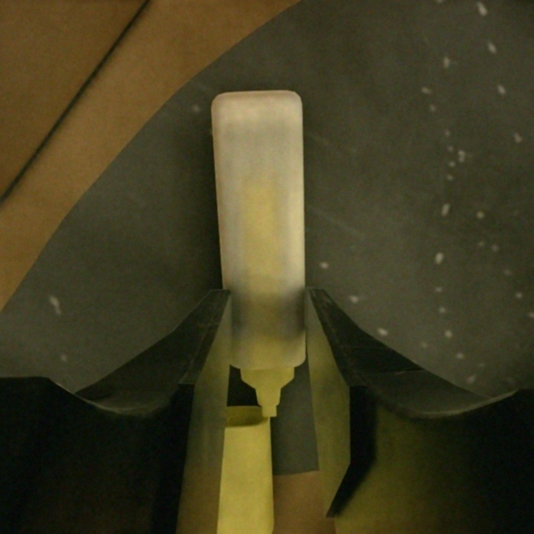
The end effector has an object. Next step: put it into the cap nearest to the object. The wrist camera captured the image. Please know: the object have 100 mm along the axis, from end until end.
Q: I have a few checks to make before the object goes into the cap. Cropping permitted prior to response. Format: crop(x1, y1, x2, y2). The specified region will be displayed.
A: crop(130, 270, 360, 500)
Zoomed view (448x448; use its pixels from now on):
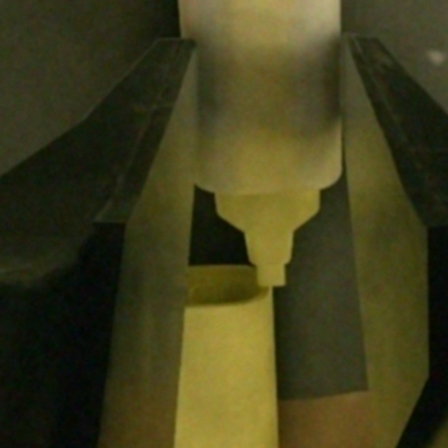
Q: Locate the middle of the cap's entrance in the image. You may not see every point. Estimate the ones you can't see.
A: [201, 285]
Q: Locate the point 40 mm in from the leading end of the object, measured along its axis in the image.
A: [262, 70]
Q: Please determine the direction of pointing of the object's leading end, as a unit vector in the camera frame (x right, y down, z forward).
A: [0.03, 0.92, 0.39]
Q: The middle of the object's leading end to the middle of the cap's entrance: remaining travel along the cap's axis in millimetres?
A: 1 mm
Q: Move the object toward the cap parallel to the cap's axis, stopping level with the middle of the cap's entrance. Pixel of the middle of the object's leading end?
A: [271, 290]
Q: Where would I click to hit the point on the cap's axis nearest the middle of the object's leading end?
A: [201, 278]
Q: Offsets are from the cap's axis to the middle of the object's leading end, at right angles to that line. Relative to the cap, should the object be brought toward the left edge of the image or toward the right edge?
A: It should be brought toward the left edge.
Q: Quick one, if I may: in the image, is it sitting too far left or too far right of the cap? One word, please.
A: right
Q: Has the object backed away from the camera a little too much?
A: No
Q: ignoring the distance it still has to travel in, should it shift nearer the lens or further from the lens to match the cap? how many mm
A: further from the lens, 4 mm
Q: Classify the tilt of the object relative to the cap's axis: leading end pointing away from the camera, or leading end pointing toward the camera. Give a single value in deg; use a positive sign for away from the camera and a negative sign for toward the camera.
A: 12.8
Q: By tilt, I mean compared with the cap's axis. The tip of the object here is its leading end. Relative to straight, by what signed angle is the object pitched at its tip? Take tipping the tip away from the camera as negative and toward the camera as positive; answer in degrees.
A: -12.8°
